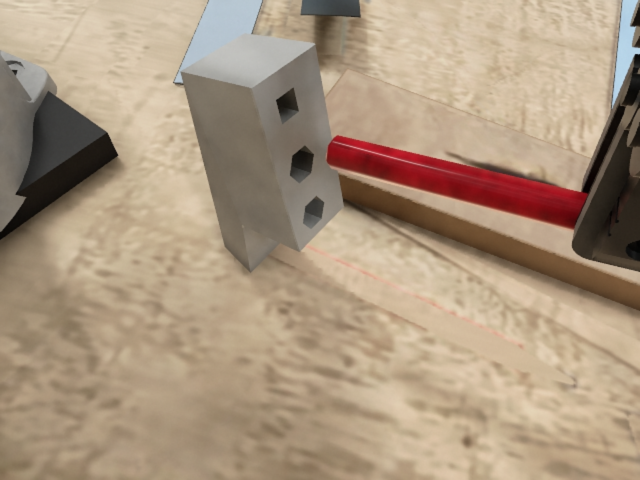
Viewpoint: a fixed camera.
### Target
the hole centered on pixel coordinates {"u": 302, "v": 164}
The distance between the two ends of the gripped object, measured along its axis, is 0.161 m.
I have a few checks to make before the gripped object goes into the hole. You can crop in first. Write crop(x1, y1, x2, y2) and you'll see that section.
crop(250, 30, 480, 260)
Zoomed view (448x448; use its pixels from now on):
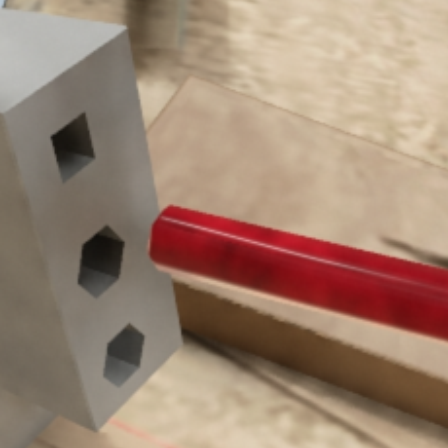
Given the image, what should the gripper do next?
Swing the gripped object's tail end 3° toward the bottom of the picture and 14° toward the viewer, pivoting on its leading end. Shift the gripped object 6.3 mm toward the bottom of the picture and 4.4 mm away from the viewer. Then slide it straight in.
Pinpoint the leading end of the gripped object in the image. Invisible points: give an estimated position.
[158, 236]
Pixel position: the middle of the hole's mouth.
[101, 262]
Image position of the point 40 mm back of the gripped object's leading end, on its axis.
[431, 305]
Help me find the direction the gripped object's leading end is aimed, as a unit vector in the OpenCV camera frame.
[-0.90, -0.29, 0.33]
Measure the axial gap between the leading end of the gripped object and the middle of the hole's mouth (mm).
12.0 mm
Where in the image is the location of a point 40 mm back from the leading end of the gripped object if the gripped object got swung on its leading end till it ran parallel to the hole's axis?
[413, 313]
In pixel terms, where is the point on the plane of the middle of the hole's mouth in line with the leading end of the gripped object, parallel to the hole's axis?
[96, 218]
